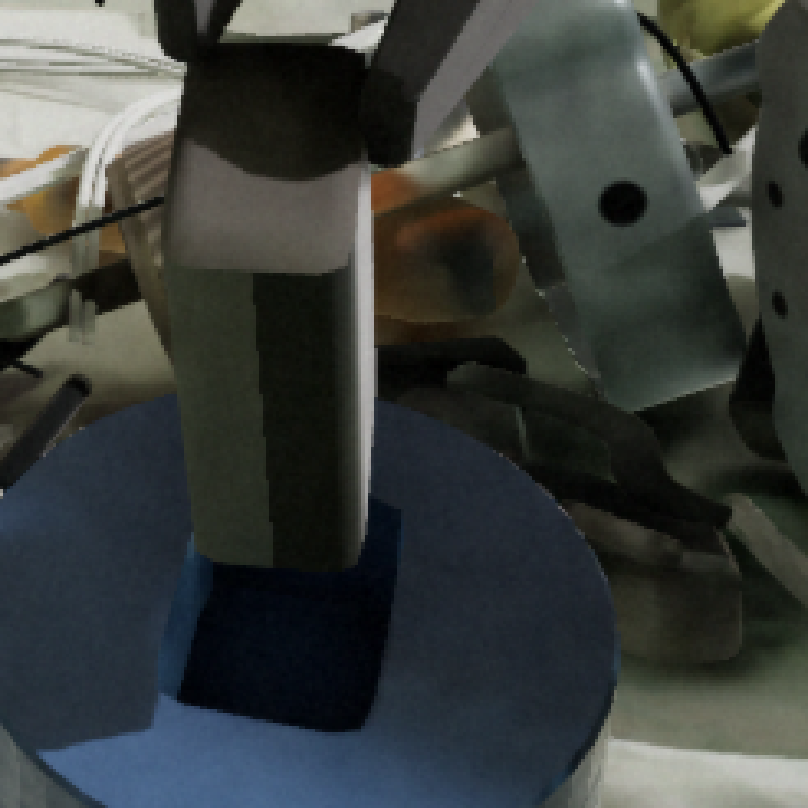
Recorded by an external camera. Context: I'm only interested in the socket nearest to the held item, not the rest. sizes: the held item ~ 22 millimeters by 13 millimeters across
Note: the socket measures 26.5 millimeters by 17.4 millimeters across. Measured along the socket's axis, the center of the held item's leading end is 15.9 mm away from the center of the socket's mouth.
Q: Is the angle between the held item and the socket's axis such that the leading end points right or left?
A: Right
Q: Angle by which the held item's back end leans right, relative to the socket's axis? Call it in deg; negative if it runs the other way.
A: -3
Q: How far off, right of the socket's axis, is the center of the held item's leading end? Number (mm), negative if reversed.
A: -0.1
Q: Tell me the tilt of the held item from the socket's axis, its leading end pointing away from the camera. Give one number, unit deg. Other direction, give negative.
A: +9
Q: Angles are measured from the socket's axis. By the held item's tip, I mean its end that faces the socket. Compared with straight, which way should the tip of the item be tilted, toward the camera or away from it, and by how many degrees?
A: Toward the camera, 9°
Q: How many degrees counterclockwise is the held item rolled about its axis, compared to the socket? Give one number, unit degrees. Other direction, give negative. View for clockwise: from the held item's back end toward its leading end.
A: +5
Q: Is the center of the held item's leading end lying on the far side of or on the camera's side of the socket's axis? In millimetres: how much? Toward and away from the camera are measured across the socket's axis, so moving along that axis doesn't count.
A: 0.3 mm to the camera's side
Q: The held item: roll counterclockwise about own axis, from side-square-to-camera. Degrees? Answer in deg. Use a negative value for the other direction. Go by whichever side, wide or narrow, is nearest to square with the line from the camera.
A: -8
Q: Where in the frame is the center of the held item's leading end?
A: x=286, y=460
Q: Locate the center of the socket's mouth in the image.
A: x=283, y=596
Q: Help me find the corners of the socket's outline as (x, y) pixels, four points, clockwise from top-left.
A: x=209, y=470, x=410, y=503, x=367, y=741, x=146, y=697
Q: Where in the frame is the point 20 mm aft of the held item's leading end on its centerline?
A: x=275, y=296
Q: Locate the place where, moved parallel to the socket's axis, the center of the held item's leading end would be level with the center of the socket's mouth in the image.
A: x=282, y=599
